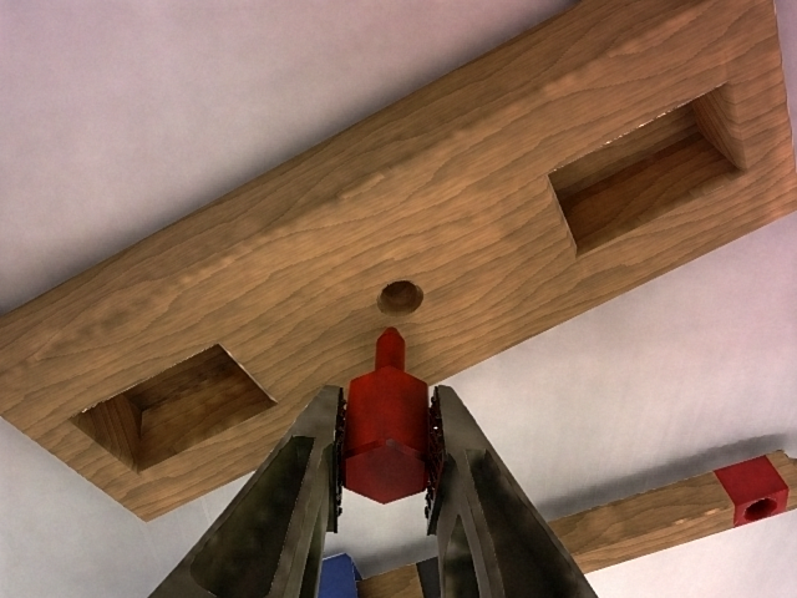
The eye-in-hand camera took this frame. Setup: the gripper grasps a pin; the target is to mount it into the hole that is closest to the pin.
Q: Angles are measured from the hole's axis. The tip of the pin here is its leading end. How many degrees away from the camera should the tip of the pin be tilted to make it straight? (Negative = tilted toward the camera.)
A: -5°
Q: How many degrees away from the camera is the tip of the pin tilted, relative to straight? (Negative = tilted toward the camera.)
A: 5°
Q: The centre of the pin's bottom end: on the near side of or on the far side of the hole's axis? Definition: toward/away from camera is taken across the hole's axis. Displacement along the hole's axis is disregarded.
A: Far side
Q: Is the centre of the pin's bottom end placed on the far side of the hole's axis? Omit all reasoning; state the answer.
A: Yes
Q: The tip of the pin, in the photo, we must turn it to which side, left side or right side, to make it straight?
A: left
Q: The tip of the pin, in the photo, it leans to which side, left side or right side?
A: right
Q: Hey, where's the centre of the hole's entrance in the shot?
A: [400, 298]
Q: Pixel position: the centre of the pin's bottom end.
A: [391, 331]
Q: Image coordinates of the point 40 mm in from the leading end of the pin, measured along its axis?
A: [385, 459]
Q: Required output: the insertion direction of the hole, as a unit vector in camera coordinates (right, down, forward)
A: [-0.19, -0.62, 0.76]
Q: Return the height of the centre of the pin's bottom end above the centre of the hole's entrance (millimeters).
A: 1.4 mm
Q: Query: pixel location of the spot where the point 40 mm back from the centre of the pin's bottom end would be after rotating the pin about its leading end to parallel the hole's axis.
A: [427, 462]
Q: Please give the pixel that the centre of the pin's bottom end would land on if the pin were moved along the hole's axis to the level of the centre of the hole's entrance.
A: [390, 327]
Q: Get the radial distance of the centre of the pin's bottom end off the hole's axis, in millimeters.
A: 8.9 mm
